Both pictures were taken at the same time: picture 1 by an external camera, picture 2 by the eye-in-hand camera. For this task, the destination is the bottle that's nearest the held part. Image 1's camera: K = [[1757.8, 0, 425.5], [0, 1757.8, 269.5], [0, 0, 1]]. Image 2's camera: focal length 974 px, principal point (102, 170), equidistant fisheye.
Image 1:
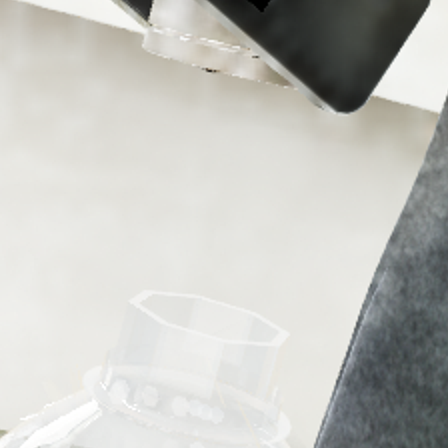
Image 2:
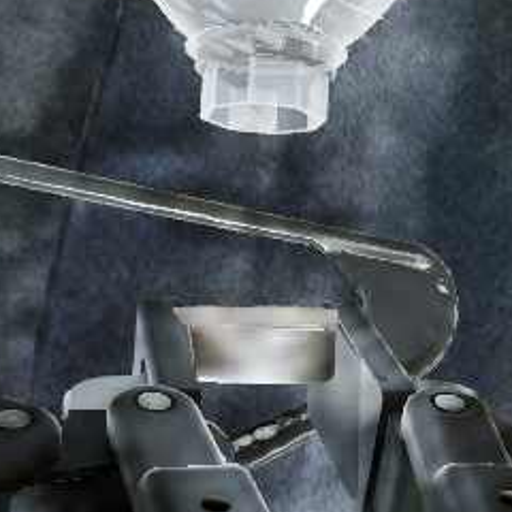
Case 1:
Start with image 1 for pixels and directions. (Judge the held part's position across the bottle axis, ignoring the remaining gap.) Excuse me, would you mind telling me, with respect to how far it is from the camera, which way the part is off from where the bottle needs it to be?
Too near the camera

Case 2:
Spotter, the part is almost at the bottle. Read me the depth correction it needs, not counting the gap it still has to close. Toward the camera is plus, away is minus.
-3 mm

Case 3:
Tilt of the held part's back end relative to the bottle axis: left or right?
left

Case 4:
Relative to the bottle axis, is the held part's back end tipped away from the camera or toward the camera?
away

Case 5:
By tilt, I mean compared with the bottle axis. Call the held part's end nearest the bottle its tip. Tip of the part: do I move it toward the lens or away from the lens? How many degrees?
Away from the lens, 3°
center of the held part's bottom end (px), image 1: (248, 72)
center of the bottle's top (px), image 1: (210, 317)
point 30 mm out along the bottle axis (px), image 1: (266, 108)
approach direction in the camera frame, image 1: [-0.27, 0.95, 0.18]
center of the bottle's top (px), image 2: (262, 118)
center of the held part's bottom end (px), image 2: (253, 310)
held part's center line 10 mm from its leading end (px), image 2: (252, 369)
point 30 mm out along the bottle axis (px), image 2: (251, 286)
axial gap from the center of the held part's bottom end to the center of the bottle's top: 34 mm
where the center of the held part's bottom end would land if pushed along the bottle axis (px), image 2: (266, 112)
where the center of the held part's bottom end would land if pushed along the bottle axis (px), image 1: (184, 315)
